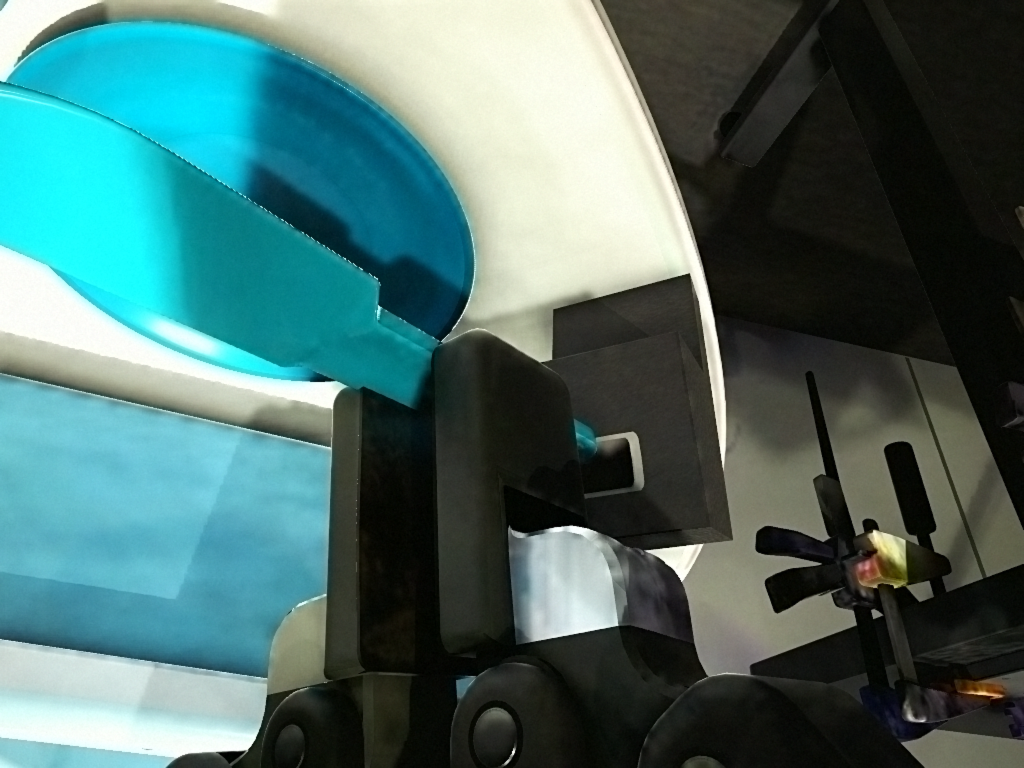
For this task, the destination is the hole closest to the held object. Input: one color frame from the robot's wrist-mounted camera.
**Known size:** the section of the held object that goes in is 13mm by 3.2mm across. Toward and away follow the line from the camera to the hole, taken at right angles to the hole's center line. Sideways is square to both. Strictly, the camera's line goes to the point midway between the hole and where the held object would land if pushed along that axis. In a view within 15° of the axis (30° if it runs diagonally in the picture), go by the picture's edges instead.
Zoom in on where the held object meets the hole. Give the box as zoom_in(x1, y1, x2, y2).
zoom_in(360, 260, 740, 640)
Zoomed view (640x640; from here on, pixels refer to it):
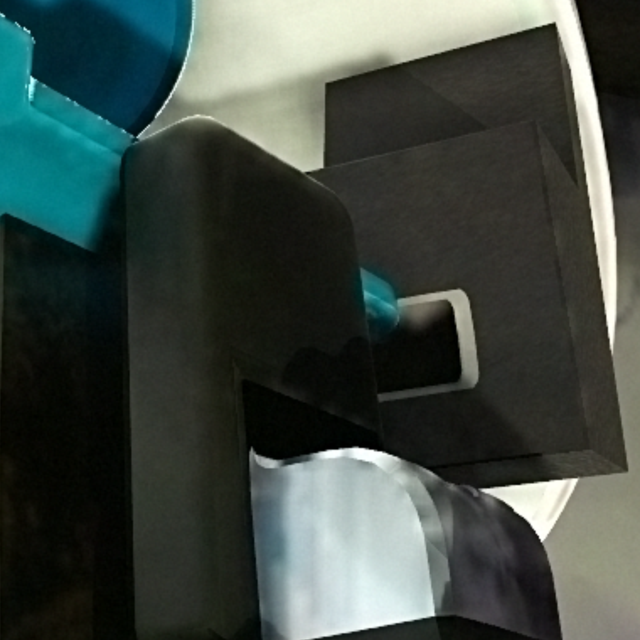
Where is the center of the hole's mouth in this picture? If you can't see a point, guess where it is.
(373, 352)
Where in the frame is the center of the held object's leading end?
(367, 332)
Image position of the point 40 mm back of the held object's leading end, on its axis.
(101, 198)
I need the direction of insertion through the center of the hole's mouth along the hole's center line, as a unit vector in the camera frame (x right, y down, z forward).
[0.42, 0.28, 0.87]
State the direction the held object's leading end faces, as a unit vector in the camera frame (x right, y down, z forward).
[0.59, 0.34, 0.73]
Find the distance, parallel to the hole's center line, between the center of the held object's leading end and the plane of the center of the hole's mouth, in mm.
4.5 mm
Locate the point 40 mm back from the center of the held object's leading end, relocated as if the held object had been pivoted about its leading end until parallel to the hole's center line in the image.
(187, 231)
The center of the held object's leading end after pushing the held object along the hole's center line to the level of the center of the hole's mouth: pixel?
(381, 340)
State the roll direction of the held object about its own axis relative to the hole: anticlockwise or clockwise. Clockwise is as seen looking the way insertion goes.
Anticlockwise
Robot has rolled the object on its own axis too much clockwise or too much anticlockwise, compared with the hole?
anticlockwise
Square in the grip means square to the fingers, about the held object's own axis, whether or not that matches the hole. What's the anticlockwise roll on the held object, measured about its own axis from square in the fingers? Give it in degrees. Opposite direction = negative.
+2.1
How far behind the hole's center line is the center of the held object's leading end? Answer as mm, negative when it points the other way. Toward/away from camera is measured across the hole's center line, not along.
-0.2
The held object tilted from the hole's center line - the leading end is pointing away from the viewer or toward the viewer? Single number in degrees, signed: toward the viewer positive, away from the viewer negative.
+13.4
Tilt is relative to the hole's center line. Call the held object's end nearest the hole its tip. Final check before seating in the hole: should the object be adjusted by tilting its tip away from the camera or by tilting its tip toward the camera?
It should be adjusted by tilting its tip 13.4° away from the camera.
